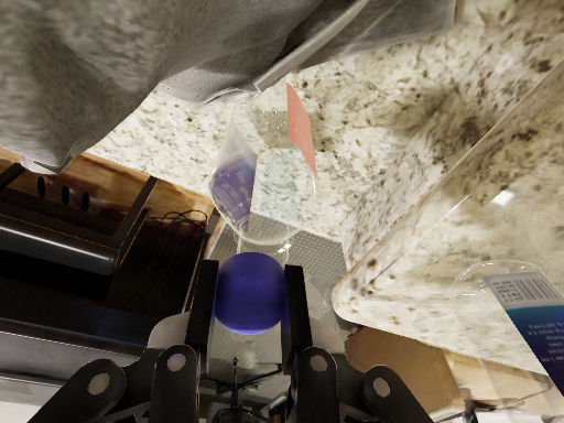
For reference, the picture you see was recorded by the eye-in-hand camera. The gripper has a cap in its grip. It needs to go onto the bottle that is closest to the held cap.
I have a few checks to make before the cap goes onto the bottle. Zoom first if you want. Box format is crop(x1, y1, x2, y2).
crop(180, 180, 330, 330)
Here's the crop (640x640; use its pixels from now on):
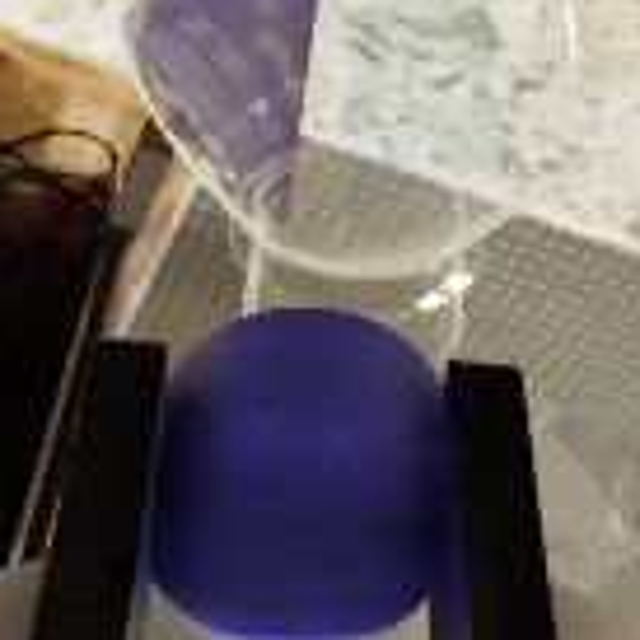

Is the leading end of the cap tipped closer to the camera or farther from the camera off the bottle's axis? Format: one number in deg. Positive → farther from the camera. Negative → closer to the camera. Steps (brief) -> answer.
If it were straight, the cap would be seen about 54° from end-on
It's seen about 40° from end-on
Its tail end leans 54 - 40 = 14° closer to the camera, so its leading end points farther from the camera
So: 14

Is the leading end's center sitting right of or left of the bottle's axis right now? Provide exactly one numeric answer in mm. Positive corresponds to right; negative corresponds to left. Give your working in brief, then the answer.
Leading end at (306, 424), bottle at (352, 325)
Gap along the axis ≈ 12.4 mm
Pushed straight on, it lands at (314, 336)
Its miss has a component of 37.4 px left
Scale that way ≈ 8.65 px/mm
Offset = 37.4 / 8.65 = 4.3 mm
So: -4.3

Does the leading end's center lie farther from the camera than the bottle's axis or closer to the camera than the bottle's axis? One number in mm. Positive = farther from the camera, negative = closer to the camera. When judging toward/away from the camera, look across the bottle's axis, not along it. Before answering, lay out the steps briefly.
Leading end at (306, 424), bottle at (352, 325)
Gap along the axis ≈ 12.4 mm
Pushed straight on, it lands at (314, 336)
Its miss has a component of 13.5 px farther from the camera
Scale that way ≈ 5.69 px/mm
Offset = 13.5 / 5.69 = 2.4 mm
So: 2.4
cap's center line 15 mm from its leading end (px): (299, 524)
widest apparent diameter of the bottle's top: 222 px
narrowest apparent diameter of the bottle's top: 146 px
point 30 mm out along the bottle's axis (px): (338, 561)
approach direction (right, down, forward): [0.00, -0.65, 0.76]
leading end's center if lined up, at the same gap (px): (347, 413)
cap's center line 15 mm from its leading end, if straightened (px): (294, 548)
